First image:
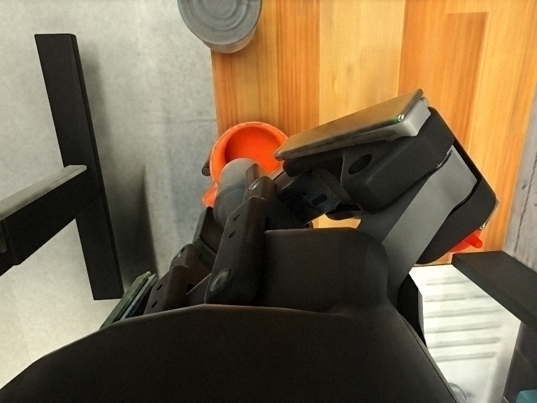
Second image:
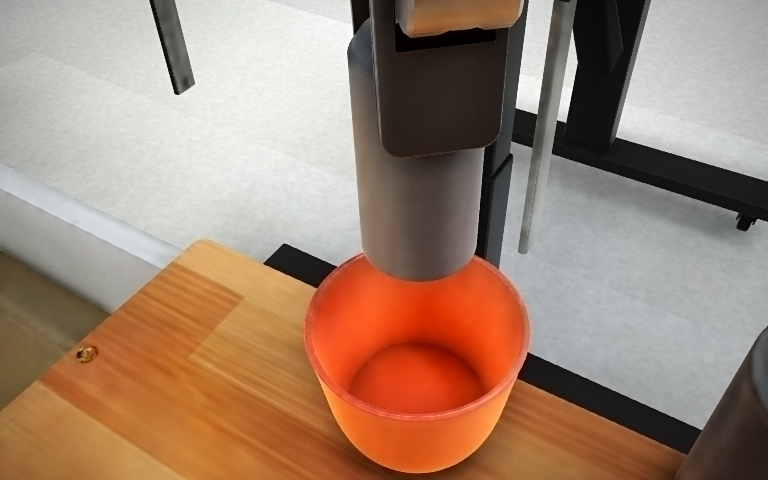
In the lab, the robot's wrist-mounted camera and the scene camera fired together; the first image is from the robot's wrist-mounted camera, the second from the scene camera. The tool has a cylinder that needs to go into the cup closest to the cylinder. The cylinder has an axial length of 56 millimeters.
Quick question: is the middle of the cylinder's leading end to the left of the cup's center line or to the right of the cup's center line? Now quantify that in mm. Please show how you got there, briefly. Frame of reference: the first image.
Leading end at [243, 180], cup at [253, 166]
Gap along the axis ≈ 20.3 mm
Pushed straight in, it lands at [242, 172]
Its miss has a component of 11.1 px to the left
Scale that way ≈ 1.51 px/mm
Offset = 11.1 / 1.51 = 7.4 mm
So: 7.4 mm left
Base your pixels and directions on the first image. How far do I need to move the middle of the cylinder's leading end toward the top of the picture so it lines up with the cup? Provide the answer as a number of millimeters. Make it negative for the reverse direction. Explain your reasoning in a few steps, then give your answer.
Leading end at [243, 180], cup at [253, 166]
Gap along the axis ≈ 20.3 mm
Pushed straight in, it lands at [242, 172]
Its miss has a component of 5.4 px toward the bottom of the picture
Scale that way ≈ 1.47 px/mm
Offset = 5.4 / 1.47 = 3.7 mm
So: 3.7
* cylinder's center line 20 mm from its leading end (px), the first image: [242, 190]
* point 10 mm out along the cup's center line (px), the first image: [254, 170]
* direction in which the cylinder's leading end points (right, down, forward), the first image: [-0.06, -0.34, 0.94]
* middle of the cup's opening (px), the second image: [416, 319]
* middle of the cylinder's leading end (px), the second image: [418, 241]
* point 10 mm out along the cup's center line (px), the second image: [416, 294]
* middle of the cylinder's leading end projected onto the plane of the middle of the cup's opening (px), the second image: [418, 295]
